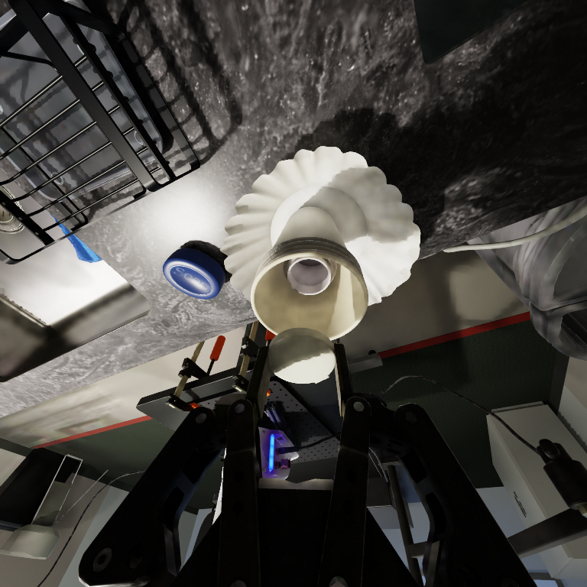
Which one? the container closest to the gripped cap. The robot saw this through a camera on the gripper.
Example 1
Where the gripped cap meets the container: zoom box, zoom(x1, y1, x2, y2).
zoom(190, 200, 400, 410)
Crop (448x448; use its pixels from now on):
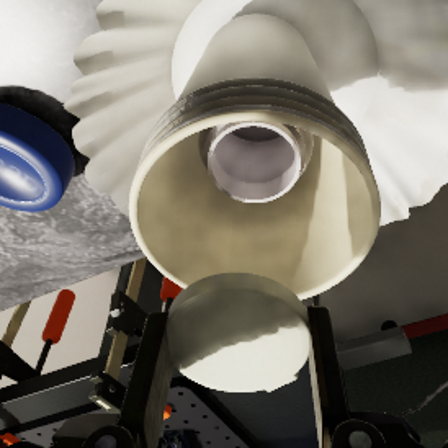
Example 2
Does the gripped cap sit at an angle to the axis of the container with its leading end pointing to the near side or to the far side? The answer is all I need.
Far side
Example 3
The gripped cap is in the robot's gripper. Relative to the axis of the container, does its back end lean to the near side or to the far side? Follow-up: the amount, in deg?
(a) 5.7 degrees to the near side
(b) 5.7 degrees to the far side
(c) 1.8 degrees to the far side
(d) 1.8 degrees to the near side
a
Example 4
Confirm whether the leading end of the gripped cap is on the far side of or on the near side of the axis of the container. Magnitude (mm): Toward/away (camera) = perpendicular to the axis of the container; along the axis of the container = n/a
Far side, 12.5 mm
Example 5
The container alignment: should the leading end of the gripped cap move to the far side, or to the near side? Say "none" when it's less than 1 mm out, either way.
Near side
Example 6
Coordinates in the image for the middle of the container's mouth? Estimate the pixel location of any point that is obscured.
(252, 223)
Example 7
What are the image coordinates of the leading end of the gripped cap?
(237, 326)
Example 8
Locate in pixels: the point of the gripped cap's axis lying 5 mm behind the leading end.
(237, 338)
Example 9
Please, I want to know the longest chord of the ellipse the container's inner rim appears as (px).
234 px
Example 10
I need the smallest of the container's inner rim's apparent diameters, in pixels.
179 px
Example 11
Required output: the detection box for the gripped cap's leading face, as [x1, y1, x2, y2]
[167, 271, 309, 373]
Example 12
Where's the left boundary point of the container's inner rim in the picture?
(137, 221)
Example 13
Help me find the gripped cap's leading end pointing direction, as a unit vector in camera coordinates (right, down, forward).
[0.05, -0.53, 0.85]
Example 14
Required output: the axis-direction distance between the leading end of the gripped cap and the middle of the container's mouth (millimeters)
33.9 mm
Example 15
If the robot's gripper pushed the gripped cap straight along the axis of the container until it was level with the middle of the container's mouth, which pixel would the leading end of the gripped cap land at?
(240, 249)
